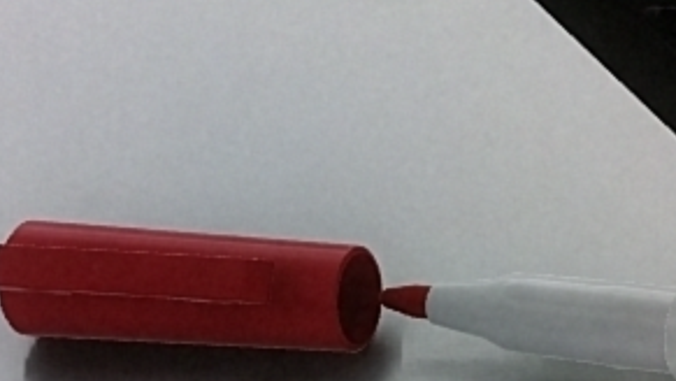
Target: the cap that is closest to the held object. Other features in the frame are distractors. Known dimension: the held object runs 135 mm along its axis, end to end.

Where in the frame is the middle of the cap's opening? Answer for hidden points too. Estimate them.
(359, 298)
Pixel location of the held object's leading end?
(381, 297)
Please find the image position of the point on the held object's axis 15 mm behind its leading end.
(508, 311)
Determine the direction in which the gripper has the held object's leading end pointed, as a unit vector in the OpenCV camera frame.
[-0.85, -0.10, 0.52]
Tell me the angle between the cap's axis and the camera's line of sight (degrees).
63
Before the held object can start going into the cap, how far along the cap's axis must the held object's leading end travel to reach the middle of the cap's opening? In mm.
3 mm
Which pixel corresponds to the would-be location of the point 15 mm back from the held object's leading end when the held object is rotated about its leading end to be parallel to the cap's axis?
(515, 305)
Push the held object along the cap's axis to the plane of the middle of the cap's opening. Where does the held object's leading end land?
(358, 295)
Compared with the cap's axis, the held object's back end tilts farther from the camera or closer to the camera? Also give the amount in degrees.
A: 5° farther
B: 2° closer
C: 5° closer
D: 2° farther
C
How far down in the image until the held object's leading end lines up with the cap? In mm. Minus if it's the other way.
0
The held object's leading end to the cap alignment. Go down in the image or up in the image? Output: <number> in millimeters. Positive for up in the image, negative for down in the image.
0
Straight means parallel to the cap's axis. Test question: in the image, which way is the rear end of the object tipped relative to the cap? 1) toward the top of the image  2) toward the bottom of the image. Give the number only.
2
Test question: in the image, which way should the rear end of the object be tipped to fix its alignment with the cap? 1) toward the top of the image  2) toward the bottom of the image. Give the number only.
1
